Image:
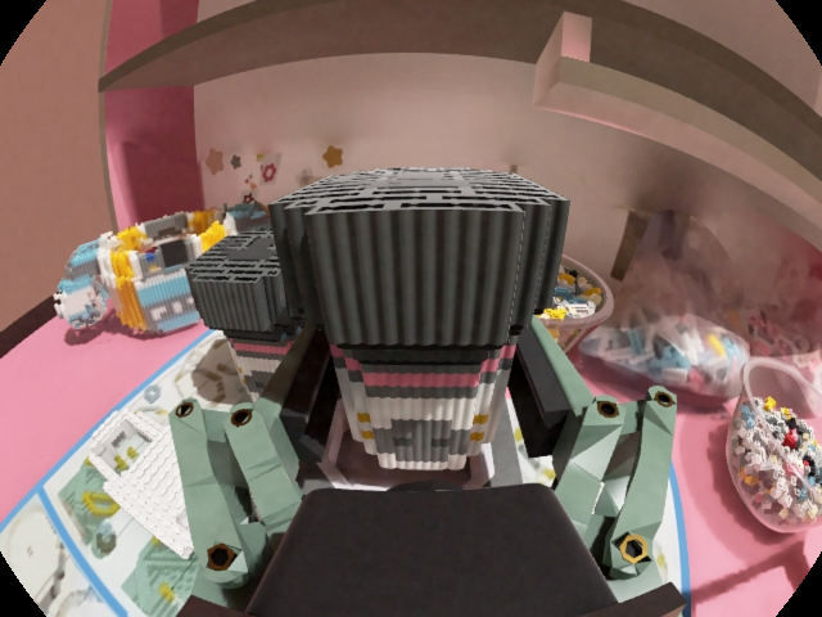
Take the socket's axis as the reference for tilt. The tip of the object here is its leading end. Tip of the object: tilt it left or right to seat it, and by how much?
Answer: Left by 6°

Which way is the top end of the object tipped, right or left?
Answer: It's tipped left.

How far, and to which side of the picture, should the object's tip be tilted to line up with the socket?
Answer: 6° to the left

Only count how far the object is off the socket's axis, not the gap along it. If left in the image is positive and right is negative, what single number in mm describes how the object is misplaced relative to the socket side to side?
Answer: -6.7 mm

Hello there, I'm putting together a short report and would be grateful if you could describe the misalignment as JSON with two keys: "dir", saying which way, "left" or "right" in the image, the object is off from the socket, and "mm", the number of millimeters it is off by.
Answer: {"dir": "right", "mm": 6.7}

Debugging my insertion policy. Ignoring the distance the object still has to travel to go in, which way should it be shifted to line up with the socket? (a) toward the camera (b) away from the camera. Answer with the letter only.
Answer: a

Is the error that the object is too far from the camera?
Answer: Yes

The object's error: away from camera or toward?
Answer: Away from the camera.
